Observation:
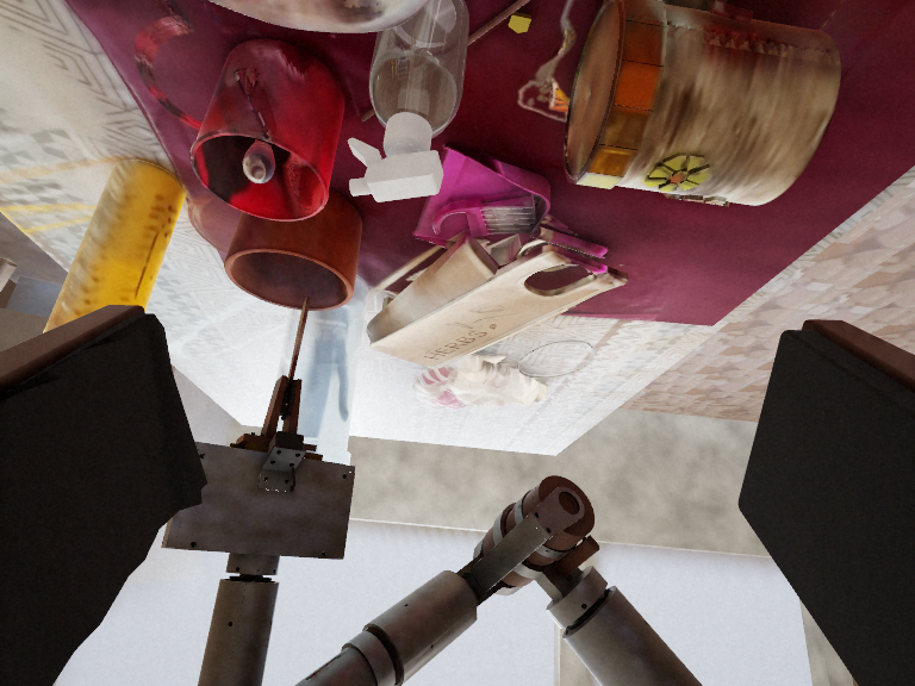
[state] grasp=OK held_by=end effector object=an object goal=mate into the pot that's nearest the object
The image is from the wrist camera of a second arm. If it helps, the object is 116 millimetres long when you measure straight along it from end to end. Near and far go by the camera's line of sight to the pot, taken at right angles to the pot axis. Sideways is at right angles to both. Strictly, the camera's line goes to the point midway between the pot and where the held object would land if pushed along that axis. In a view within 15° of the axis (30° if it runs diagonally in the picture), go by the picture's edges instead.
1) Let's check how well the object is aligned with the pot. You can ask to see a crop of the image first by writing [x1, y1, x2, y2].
[160, 150, 390, 380]
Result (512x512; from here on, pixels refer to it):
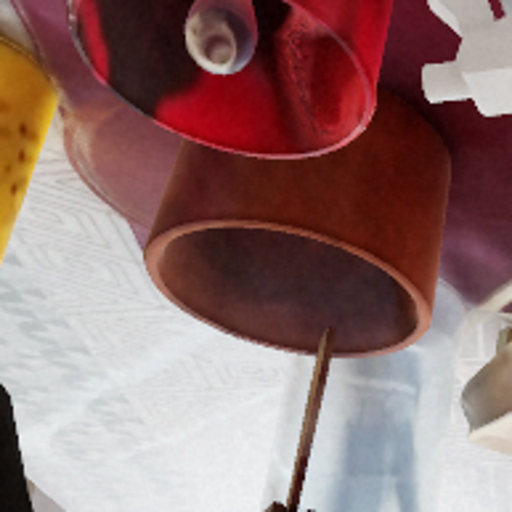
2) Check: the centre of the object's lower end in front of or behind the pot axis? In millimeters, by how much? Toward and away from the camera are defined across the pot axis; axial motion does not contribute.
Can't tell exactly from this view: somewhere between 9.0 mm behind and 20.0 mm behind. A closer look or another angle would help.
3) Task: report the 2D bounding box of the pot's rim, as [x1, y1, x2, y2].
[158, 226, 418, 353]
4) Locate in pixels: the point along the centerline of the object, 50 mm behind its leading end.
(308, 428)
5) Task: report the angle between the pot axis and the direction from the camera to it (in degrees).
64 degrees
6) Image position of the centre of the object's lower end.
(328, 333)
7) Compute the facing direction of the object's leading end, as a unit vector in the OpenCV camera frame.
[0.06, -0.89, 0.44]
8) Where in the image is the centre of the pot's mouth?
(291, 296)
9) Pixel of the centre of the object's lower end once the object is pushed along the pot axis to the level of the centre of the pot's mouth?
(330, 322)
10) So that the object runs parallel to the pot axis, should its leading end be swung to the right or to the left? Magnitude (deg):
0 degrees
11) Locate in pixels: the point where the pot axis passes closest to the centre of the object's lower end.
(288, 306)
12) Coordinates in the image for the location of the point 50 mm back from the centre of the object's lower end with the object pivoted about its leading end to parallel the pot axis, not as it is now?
(307, 430)
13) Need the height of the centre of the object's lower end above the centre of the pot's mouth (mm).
5.6 mm
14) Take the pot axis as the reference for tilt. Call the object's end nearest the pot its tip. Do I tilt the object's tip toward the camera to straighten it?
Yes.
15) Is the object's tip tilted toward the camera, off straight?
No.
